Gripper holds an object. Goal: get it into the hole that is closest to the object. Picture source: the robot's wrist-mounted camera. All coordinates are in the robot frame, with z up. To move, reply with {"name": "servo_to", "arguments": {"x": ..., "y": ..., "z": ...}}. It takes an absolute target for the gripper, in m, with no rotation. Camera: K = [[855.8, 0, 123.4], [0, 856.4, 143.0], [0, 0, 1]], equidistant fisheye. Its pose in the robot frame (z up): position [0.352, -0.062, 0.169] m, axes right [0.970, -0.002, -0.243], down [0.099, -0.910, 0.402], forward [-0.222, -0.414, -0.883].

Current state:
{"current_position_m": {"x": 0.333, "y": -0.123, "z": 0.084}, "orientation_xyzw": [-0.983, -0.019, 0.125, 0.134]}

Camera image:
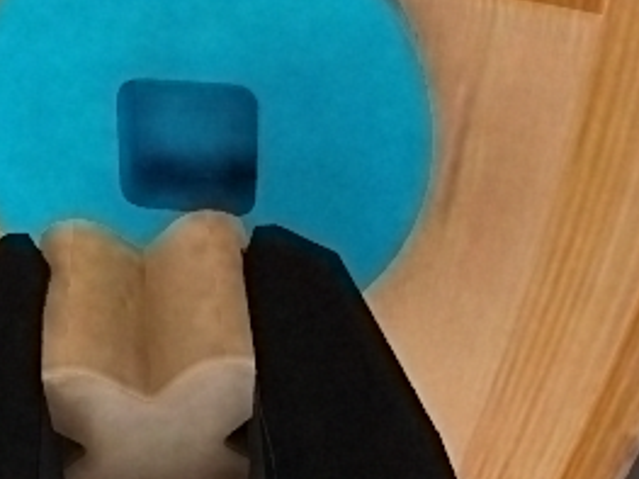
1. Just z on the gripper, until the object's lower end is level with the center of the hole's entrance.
{"name": "servo_to", "arguments": {"x": 0.333, "y": -0.123, "z": 0.031}}
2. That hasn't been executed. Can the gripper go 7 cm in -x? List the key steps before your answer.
Now at {"x": 0.333, "y": -0.123, "z": 0.084}
Move by {"x": -0.070, "y": 0.000, "z": 0.000}
x: 0.333 - 0.070 = 0.263
y: -0.123 + 0.000 = -0.123
z: 0.084 + 0.000 = 0.084
Answer: {"name": "servo_to", "arguments": {"x": 0.263, "y": -0.123, "z": 0.084}}
